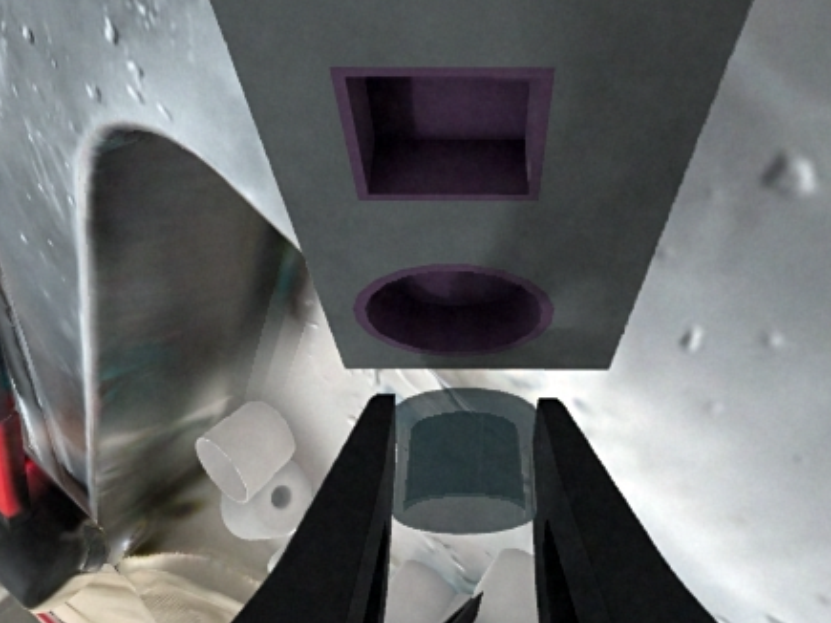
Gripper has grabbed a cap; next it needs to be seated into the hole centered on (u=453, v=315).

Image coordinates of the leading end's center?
(464, 419)

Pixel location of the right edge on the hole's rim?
(541, 316)

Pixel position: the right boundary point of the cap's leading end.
(542, 419)

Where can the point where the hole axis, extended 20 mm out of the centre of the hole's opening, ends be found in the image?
(450, 469)

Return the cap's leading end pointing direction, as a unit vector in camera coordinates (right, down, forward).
[-0.01, -0.75, 0.67]

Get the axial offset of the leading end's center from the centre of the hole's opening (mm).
8.7

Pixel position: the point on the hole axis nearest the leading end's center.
(452, 377)

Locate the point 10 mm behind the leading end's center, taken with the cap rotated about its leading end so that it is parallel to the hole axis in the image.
(463, 492)

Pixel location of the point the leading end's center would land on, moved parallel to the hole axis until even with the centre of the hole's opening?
(465, 362)

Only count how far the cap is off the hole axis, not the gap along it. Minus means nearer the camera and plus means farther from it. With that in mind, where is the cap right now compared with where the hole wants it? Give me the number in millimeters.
+15.7 mm

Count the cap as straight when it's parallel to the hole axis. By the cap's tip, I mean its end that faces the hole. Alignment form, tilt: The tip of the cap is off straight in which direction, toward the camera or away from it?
The tip is off straight by 3° away from the camera.

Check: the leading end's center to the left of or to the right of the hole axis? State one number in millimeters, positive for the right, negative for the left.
1.8

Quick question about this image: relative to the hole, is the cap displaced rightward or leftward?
It's displaced rightward.

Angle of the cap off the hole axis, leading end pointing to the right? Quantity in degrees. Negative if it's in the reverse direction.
-1
